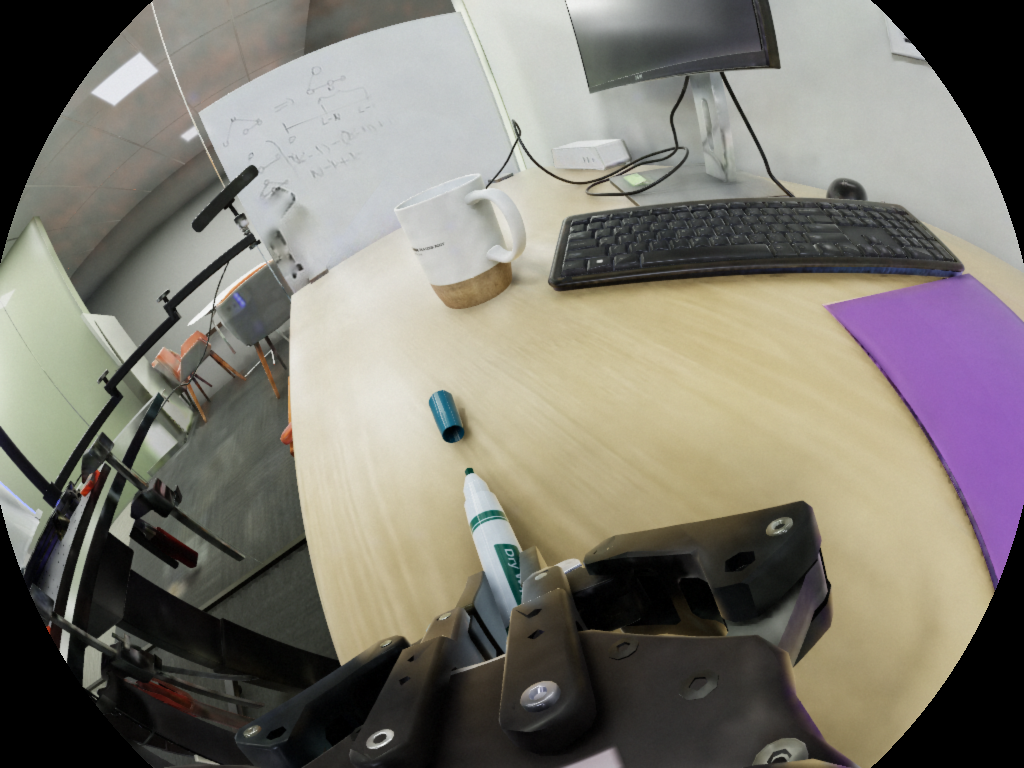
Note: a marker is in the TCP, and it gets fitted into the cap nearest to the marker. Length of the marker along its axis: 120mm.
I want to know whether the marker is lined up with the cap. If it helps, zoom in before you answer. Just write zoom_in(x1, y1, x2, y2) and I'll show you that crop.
zoom_in(390, 390, 520, 520)
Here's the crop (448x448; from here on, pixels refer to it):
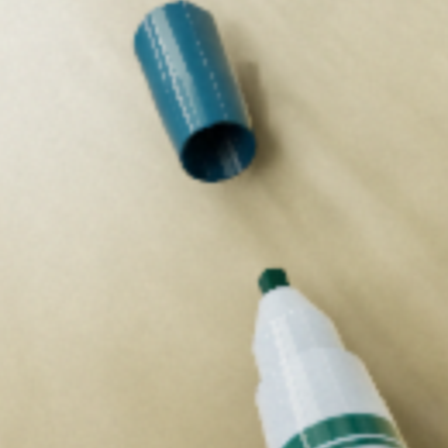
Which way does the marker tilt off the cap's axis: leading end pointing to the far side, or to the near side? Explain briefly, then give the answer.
If it were straight, the marker would be seen about 48° from end-on
It's seen about 45° from end-on
Its tail end leans 48 - 45 = 3° to the near side, so its leading end points to the far side
So: Far side
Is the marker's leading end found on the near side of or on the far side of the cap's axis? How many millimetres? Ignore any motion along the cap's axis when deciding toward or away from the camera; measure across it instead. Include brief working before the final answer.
Leading end at (266, 273), cap at (218, 152)
Gap along the axis ≈ 33.8 mm
Pushed straight in, it lands at (213, 135)
Its miss has a component of 17.8 px to the near side
Scale that way ≈ 4.36 px/mm
Offset = 17.8 / 4.36 = 4.1 mm
So: 4.1 mm to the near side
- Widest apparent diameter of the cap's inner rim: 74 px
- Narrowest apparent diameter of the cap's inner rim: 56 px
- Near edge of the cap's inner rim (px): (208, 125)
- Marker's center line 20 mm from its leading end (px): (301, 367)
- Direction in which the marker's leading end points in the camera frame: [-0.33, -0.49, 0.81]
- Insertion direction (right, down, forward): [-0.36, -0.52, 0.77]
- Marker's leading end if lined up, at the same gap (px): (272, 290)
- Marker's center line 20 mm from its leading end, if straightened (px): (306, 370)
